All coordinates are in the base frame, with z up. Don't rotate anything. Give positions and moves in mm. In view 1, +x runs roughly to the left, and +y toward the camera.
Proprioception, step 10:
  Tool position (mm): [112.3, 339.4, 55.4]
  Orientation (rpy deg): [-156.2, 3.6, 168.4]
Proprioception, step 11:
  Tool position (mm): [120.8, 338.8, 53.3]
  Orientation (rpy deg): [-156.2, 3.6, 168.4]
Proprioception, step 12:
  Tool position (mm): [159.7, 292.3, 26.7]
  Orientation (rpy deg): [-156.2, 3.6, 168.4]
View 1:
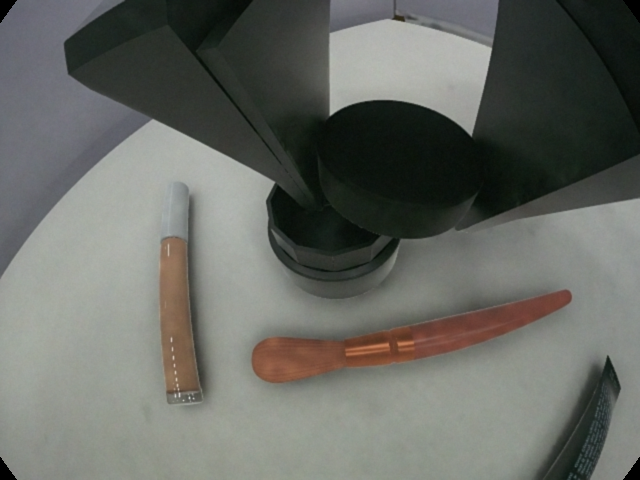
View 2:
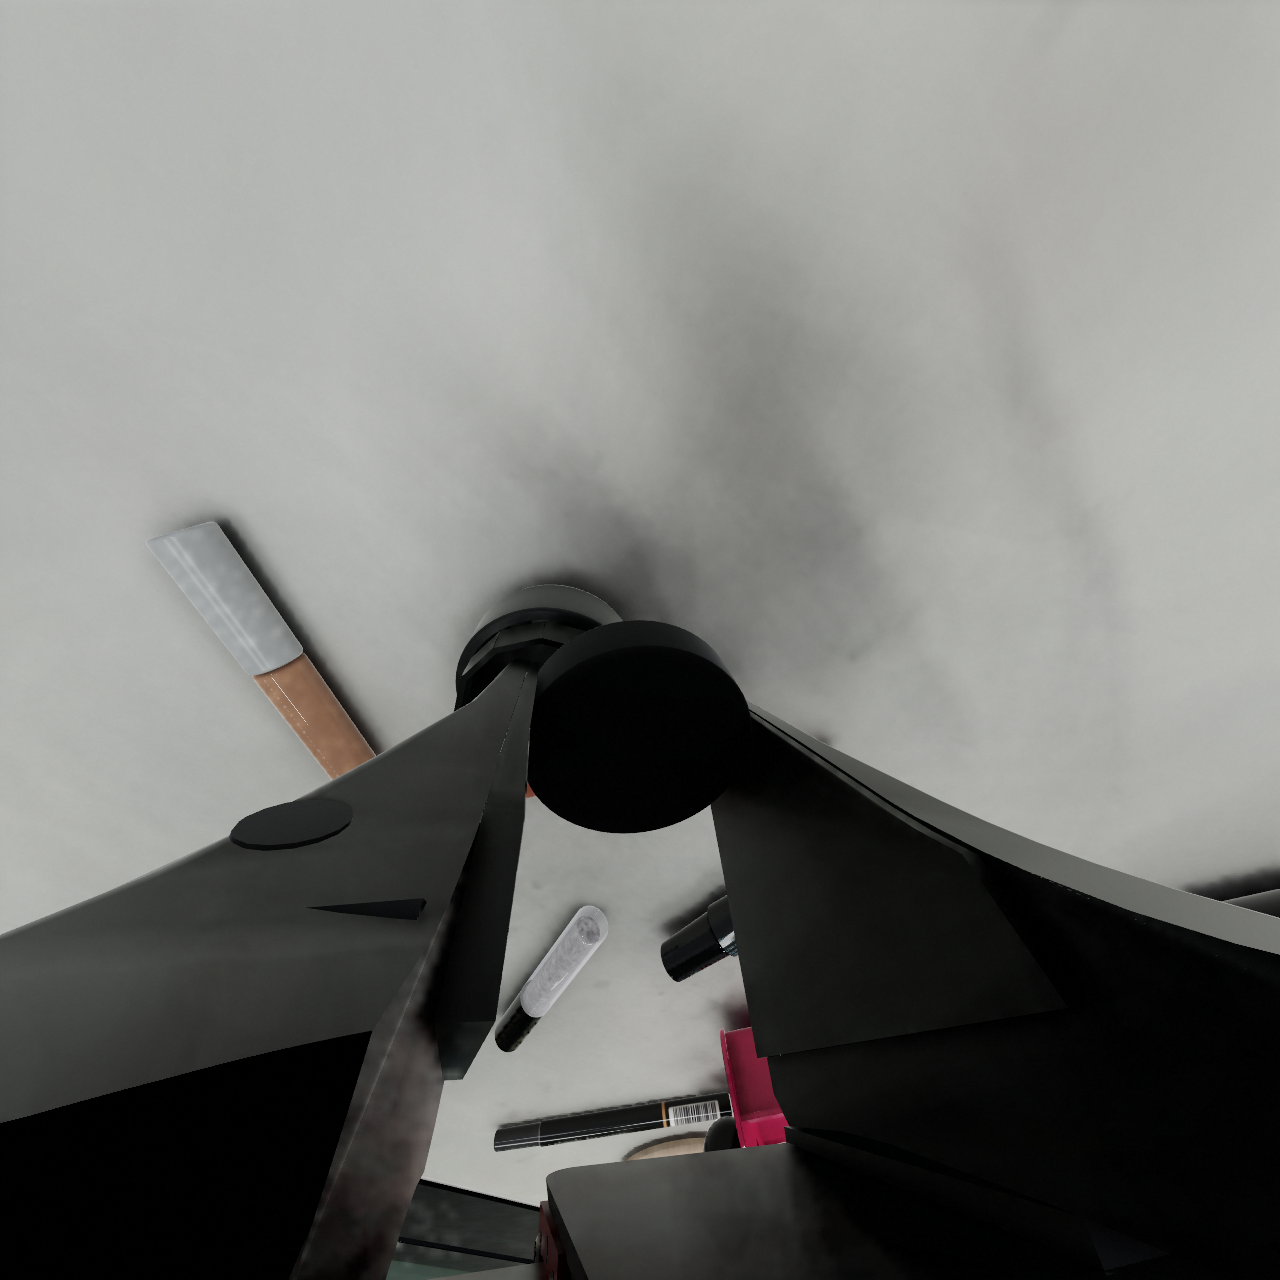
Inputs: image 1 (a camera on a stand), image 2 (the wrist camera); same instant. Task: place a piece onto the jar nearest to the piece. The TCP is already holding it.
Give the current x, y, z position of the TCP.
[159.7, 292.3, 26.7]

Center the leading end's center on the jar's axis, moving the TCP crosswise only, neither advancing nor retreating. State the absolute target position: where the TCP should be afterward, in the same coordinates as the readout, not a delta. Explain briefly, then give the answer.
Now at [159.7, 292.3, 26.7]
Move by [20.5, 3.5, 0.0]
x: 159.7 + 20.5 = 180.2
y: 292.3 + 3.5 = 295.8
z: 26.7 + 0.0 = 26.7
Final answer: [180.2, 295.8, 26.7]

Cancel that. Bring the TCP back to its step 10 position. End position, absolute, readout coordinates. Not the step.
[112.3, 339.4, 55.4]
